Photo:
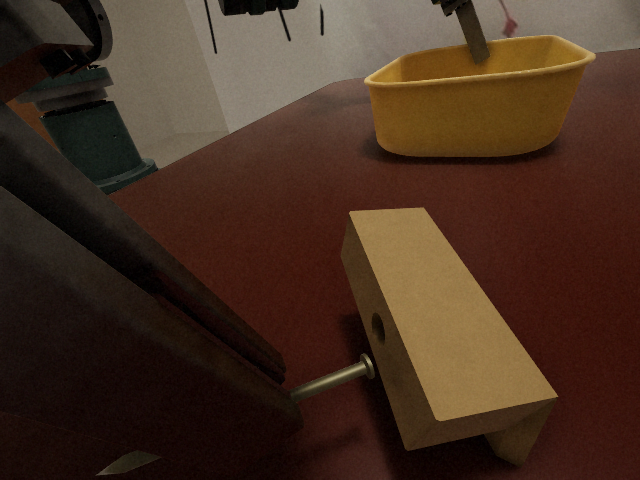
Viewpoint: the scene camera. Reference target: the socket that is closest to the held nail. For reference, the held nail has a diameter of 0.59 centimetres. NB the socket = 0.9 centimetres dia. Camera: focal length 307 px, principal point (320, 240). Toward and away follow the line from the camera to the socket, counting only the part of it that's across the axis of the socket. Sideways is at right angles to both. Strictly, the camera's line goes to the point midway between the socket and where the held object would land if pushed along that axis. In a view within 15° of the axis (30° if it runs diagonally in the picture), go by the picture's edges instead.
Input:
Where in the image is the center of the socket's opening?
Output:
(377, 329)
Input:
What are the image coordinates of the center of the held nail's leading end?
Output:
(368, 365)
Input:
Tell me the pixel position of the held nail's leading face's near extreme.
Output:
(372, 365)
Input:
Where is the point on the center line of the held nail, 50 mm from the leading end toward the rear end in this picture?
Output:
(150, 453)
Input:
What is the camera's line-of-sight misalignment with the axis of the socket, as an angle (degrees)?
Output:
70 degrees
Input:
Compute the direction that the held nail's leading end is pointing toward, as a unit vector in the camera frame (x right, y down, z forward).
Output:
[0.93, -0.25, 0.26]
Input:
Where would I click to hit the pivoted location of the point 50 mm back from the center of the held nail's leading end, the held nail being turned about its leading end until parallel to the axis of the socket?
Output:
(147, 400)
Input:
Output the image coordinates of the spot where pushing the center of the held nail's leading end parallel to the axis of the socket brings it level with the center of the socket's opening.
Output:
(387, 362)
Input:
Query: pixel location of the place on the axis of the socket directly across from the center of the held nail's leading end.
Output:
(360, 332)
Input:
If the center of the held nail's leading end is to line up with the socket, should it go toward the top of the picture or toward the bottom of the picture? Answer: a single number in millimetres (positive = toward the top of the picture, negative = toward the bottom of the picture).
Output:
8.2
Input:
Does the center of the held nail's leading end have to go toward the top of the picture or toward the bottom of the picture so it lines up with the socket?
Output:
up
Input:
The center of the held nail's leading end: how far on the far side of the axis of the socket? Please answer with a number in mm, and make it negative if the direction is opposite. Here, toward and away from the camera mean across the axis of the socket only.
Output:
-2.5
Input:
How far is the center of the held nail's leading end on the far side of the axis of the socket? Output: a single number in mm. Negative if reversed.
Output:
-2.5
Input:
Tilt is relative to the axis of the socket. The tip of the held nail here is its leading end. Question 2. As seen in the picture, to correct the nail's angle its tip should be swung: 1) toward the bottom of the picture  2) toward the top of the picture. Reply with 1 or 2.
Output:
1
